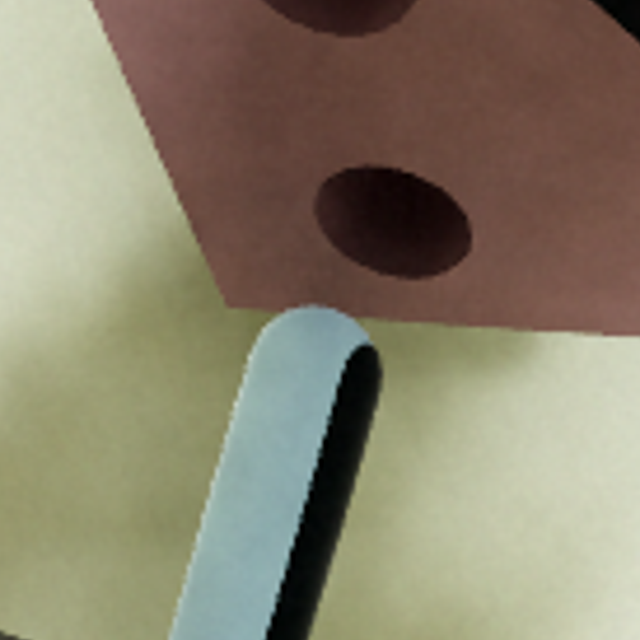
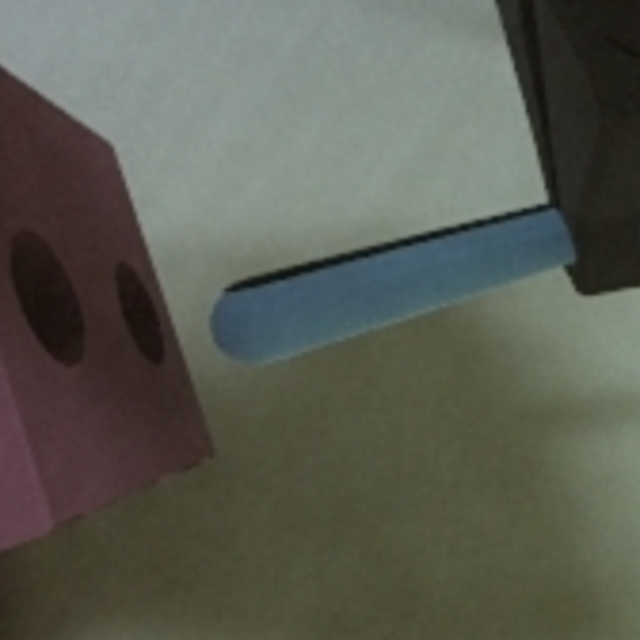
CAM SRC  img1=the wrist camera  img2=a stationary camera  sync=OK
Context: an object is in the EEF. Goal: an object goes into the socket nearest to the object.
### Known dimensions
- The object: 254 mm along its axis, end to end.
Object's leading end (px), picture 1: [331, 316]
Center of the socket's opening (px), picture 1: [392, 225]
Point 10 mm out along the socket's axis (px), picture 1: [372, 305]
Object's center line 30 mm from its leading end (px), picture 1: [245, 595]
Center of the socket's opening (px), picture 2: [140, 313]
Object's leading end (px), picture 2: [211, 334]
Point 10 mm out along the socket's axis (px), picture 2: [206, 289]
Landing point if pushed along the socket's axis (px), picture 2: [164, 351]
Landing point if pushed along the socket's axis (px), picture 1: [347, 257]

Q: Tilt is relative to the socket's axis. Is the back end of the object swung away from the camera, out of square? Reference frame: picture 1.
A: Yes

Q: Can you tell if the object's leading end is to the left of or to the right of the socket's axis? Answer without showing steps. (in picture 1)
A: Left

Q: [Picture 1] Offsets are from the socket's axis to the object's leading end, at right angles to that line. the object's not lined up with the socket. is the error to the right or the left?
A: to the left

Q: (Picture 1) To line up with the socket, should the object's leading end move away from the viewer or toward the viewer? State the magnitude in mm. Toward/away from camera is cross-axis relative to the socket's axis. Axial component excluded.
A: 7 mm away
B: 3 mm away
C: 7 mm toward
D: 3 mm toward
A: C

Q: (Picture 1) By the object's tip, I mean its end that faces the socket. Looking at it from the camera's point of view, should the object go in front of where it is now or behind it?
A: front

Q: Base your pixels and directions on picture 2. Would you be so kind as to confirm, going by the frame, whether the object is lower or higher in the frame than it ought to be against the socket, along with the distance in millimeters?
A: Lower, 6 mm

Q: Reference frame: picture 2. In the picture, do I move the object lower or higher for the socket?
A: Move it higher in the picture.
